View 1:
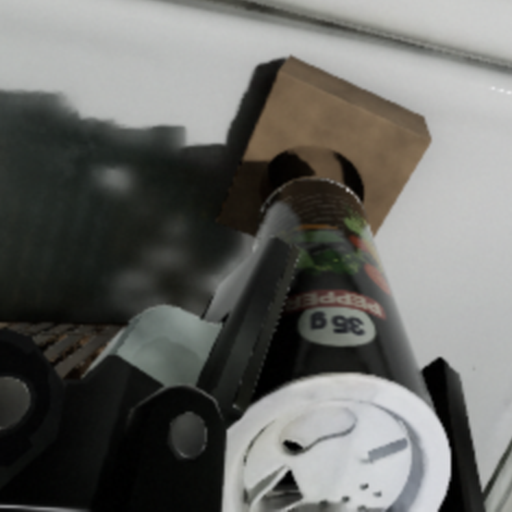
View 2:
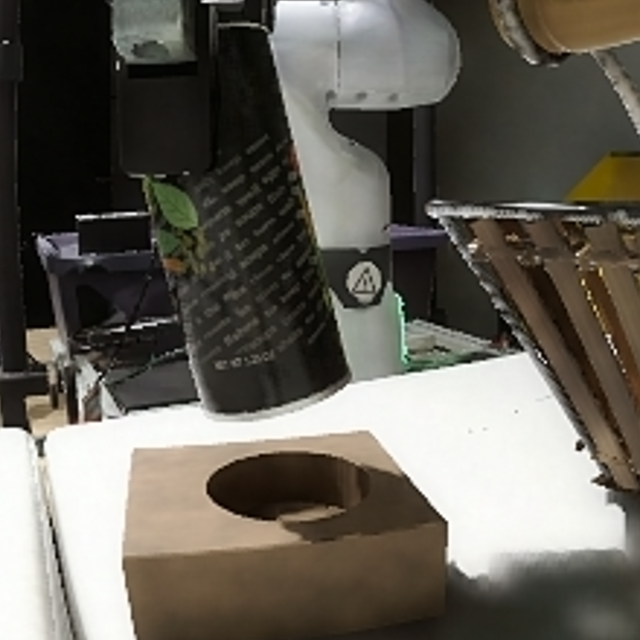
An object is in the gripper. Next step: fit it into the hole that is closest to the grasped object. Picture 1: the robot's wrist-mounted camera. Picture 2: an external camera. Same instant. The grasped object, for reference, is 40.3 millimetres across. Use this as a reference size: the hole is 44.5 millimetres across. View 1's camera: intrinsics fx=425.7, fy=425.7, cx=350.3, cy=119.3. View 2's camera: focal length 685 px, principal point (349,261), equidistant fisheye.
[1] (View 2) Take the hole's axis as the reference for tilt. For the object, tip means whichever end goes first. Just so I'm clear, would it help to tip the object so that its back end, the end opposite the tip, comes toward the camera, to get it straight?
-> Yes
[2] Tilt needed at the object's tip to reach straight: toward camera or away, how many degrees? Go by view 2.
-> Away, 2°
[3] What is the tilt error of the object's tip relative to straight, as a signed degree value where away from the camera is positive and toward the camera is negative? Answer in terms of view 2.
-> -2°
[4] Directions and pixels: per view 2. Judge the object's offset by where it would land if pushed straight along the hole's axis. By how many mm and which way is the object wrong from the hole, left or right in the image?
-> 2 mm left
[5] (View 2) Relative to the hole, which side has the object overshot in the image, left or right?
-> Left
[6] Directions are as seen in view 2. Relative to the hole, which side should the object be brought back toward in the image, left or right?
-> Right
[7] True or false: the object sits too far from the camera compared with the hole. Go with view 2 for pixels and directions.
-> True
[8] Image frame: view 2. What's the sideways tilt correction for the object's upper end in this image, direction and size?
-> Right, 13°
